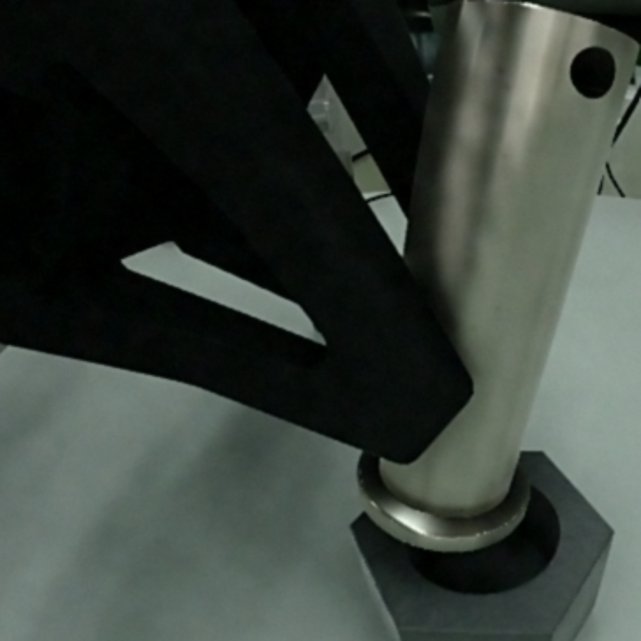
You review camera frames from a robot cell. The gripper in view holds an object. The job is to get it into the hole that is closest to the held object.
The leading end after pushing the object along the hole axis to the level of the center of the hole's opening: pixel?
(446, 531)

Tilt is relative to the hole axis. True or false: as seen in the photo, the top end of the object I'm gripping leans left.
False

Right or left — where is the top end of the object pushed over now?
It is pushed over to the right.

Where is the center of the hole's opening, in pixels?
(480, 527)

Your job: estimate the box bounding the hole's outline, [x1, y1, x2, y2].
[400, 471, 560, 594]

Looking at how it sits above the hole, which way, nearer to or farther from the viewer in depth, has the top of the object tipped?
Away from the viewer

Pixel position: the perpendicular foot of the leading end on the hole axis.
(478, 483)

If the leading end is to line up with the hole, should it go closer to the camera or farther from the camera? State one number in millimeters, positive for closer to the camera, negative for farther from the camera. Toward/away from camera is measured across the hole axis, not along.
-0.4

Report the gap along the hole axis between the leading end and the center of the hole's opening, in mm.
10.3

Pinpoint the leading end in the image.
(442, 487)

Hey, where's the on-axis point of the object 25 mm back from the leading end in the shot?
(471, 340)
